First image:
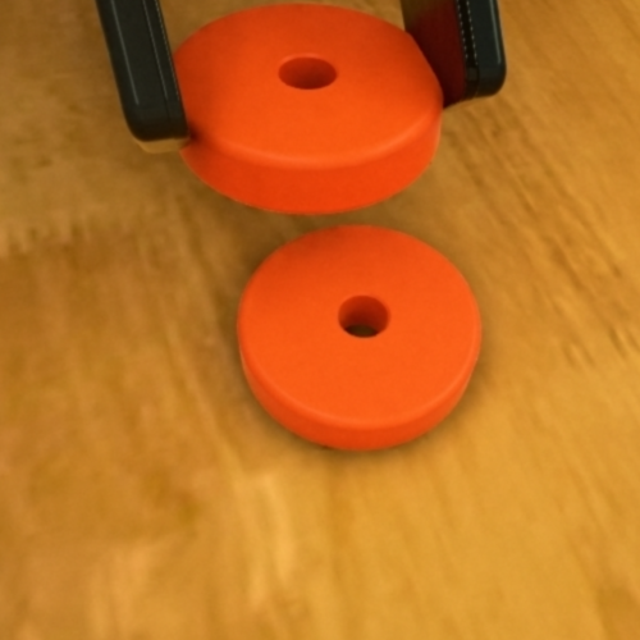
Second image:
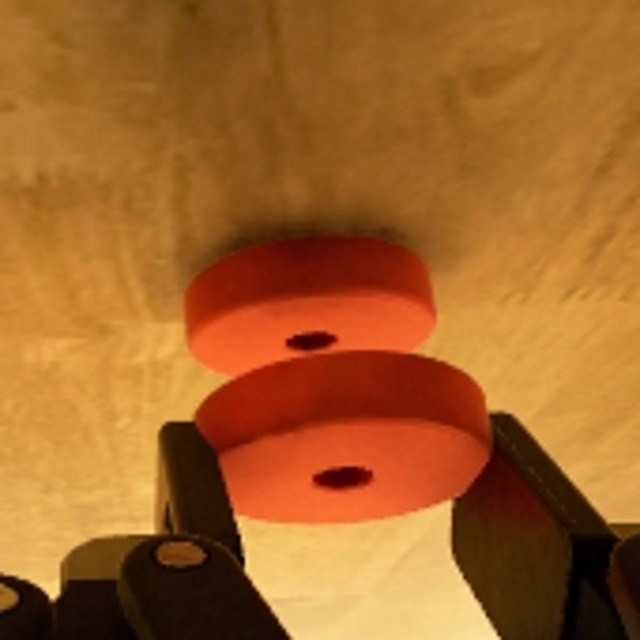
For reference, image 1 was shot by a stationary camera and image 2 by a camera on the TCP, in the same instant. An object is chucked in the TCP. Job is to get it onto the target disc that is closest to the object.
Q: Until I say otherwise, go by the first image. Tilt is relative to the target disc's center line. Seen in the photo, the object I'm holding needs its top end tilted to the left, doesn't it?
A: No
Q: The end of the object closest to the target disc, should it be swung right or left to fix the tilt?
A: It should be swung left.
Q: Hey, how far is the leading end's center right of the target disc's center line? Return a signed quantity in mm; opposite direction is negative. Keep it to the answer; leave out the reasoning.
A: -9.1
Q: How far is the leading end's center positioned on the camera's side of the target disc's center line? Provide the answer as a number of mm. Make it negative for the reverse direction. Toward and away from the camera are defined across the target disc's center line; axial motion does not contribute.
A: -20.0
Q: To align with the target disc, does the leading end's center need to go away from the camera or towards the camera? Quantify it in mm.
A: 20.0 mm towards
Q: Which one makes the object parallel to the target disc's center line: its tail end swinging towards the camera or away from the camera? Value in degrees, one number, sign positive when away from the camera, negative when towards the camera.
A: -5
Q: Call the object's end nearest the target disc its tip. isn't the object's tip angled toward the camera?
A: yes
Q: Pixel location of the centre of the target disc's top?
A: [363, 314]
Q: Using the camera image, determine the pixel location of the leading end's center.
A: [310, 129]
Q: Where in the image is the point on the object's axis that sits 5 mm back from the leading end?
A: [309, 99]
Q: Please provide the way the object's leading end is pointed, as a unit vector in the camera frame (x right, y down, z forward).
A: [-0.10, 0.61, 0.78]
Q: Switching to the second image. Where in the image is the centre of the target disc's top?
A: [311, 342]
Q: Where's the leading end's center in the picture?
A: [334, 411]
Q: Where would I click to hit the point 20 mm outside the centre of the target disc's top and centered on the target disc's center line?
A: [325, 469]
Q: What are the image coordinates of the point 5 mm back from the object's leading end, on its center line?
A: [339, 446]
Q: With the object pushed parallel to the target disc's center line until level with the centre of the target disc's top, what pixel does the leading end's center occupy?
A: [319, 284]
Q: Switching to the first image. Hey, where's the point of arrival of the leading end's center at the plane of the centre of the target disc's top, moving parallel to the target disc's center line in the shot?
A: [310, 211]
